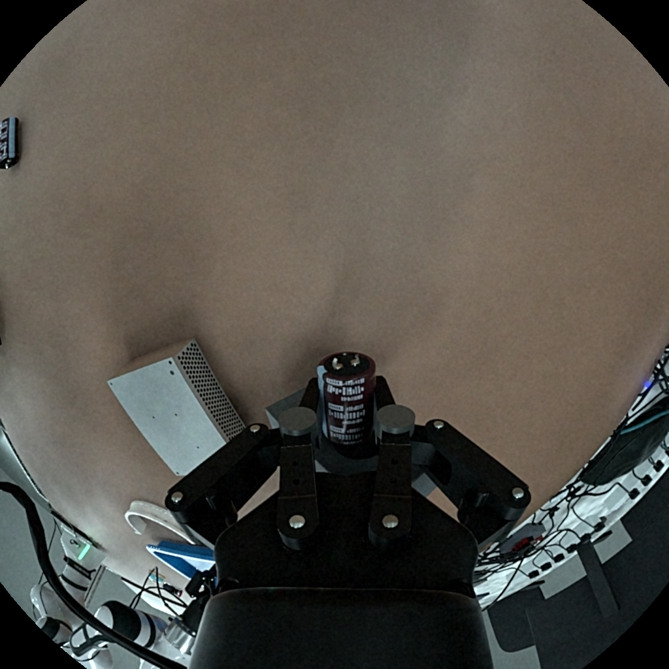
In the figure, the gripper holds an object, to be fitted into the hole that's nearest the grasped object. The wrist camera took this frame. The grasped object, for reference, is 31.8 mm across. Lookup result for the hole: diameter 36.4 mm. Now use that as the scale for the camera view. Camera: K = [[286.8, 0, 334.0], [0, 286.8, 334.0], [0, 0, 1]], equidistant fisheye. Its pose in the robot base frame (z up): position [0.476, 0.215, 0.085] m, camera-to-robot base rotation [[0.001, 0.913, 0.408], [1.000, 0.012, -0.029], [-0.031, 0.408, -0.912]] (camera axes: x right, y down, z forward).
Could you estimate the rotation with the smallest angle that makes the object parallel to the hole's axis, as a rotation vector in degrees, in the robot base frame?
[0, 1, 6]

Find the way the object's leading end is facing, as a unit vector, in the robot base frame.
[1.00, 0.05, 0.01]

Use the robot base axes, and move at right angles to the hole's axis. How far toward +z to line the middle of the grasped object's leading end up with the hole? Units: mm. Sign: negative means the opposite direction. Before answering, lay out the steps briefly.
Move to the right ≈ 7.2 mm, along [-0.16, 0.98, -0.09]
Move away from the viewer ≈ -5.3 mm, along [0.01, -0.09, -1.00]
z: 7.2 × -0.09 + -5.3 × -1.0 = 4.7 mm
=> 4.7

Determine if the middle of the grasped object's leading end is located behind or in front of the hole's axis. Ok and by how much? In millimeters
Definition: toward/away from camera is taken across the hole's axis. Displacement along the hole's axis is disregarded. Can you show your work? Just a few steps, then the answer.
Leading end at (348, 428), hole at (361, 437)
Gap along the axis ≈ 4.8 mm
Pushed straight in, it lands at (349, 433)
Its miss has a component of 5.8 px away from the viewer
Scale that way ≈ 1.09 px/mm
Offset = 5.8 / 1.09 = 5.3 mm
=> behind, 5.3 mm

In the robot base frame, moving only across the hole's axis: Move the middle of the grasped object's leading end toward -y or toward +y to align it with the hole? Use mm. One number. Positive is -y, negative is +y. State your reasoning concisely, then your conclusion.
Move to the right ≈ 7.2 mm, along [-0.16, 0.98, -0.09]
Move away from the viewer ≈ -5.3 mm, along [0.01, -0.09, -1.00]
y: 7.2 × 0.98 + -5.3 × -0.09 = 7.5 mm
=> -7.5

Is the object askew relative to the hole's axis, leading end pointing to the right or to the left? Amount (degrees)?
left, 6 degrees

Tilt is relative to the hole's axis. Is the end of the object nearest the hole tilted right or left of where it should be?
left
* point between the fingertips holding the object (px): (347, 392)
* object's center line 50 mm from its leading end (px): (346, 357)
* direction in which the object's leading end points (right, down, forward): [0.05, 0.92, 0.40]
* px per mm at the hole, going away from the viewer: 1.1
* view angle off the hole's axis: 45 degrees
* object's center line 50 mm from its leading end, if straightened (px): (335, 358)
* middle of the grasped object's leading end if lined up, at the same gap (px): (361, 431)
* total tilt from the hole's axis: 6 degrees
